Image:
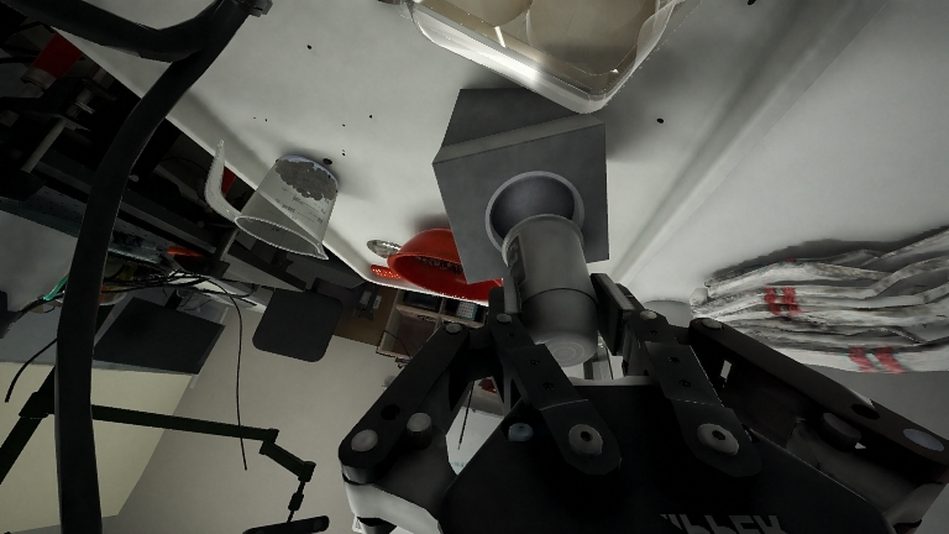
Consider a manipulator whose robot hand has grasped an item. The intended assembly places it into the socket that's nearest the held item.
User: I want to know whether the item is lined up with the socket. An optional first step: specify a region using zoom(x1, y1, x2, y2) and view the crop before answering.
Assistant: zoom(400, 130, 670, 400)
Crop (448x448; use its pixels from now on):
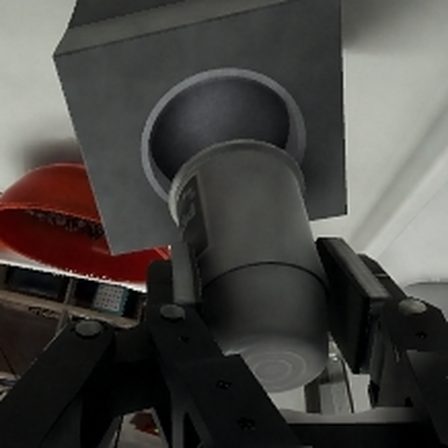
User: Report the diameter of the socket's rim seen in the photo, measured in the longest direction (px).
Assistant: 152
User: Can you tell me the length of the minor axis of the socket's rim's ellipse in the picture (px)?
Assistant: 135
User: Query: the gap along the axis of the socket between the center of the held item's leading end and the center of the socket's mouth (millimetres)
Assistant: 5.1
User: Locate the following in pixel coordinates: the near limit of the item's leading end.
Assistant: (219, 141)
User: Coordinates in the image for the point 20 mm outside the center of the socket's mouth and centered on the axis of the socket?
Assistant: (229, 175)
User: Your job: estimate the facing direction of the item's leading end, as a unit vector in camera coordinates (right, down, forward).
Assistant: [0.01, -0.67, 0.74]
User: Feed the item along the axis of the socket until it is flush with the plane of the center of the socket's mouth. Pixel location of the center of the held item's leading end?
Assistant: (233, 187)
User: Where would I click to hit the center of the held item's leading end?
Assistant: (235, 194)
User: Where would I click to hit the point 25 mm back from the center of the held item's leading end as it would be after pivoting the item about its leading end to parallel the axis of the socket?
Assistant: (245, 232)
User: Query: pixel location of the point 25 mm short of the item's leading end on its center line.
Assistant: (245, 243)
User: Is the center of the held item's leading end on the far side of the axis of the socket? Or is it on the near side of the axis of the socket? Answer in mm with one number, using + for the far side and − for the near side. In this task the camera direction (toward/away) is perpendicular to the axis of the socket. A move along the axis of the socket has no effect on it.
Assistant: +15.4
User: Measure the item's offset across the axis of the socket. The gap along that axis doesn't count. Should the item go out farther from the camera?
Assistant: No
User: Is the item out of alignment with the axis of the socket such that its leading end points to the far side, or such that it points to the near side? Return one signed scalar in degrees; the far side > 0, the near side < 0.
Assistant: -10
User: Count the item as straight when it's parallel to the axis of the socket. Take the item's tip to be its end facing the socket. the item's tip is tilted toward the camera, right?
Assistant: yes
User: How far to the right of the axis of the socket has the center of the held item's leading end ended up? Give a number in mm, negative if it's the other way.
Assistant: +0.1
